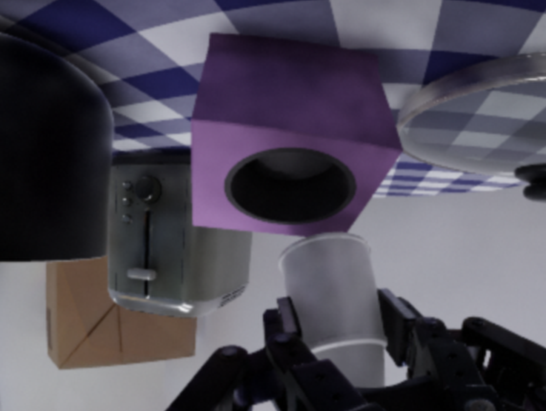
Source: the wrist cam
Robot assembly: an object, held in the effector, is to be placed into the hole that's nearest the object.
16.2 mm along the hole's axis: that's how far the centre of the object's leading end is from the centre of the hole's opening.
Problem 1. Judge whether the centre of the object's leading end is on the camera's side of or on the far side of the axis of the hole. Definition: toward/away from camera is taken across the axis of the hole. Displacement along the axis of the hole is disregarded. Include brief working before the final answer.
Leading end at [324, 257], hole at [290, 191]
Gap along the axis ≈ 16.2 mm
Pushed straight in, it lands at [323, 228]
Its miss has a component of 38.5 px away from the camera
Scale that way ≈ 1.16 px/mm
Offset = 38.5 / 1.16 = 33.2 mm
Answer: Far side
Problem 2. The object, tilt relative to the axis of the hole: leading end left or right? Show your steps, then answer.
Leading end at [324, 257]
50 mm back along its center line: [341, 356]
If it were straight, that would be at [328, 359]
The difference has a component of 13.1 px right
At about 2.28 px/mm, that's 13.1 / 2.28 = 5.7 mm
Its back end leans asin(5.7 / 50) = 7° that way, so its leading end points left
Answer: Left
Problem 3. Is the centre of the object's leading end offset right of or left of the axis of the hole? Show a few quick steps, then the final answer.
Leading end at [324, 257], hole at [290, 191]
Gap along the axis ≈ 16.2 mm
Pushed straight in, it lands at [323, 228]
Its miss has a component of 30.6 px right
Scale that way ≈ 2.11 px/mm
Offset = 30.6 / 2.11 = 14.5 mm
Answer: Right
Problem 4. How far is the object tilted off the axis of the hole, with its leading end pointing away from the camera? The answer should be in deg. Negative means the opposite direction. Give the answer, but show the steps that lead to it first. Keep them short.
If it were straight, the object would be seen about 64° from end-on
It's seen about 61° from end-on
Its back end leans 64 - 61 = 3° towards the camera, so its leading end points away from the camera
Answer: +3
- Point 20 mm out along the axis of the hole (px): [291, 231]
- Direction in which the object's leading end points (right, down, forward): [-0.05, -0.83, 0.55]
